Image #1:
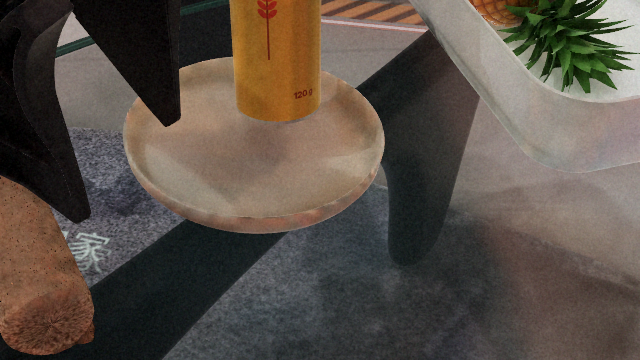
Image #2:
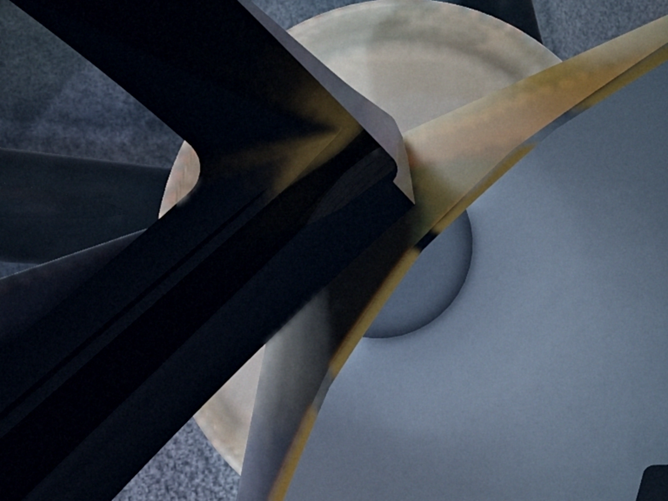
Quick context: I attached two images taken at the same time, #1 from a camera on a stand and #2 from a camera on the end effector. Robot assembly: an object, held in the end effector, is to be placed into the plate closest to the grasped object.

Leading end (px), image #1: (278, 104)
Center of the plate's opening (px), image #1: (254, 127)
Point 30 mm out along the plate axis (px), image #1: (254, 96)
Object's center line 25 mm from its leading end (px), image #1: (277, 74)
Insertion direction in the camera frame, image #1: [-0.05, 0.73, 0.68]
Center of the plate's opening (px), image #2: (423, 268)
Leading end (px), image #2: (380, 247)
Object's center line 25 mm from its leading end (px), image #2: (392, 256)
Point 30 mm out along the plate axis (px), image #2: (453, 271)
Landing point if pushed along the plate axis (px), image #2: (370, 247)
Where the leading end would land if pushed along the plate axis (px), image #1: (278, 118)
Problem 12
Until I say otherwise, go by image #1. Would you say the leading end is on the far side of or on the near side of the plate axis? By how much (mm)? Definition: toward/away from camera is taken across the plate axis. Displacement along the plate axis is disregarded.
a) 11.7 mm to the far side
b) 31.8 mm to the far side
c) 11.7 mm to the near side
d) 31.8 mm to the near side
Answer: a
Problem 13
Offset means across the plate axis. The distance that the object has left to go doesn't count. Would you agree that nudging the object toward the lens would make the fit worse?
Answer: No
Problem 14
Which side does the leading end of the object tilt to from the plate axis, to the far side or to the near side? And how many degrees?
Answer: Near side, 10°
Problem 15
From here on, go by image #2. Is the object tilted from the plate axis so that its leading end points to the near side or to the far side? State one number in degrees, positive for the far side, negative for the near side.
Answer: 6
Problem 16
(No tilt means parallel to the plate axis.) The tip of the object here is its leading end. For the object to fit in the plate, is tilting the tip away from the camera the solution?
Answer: No
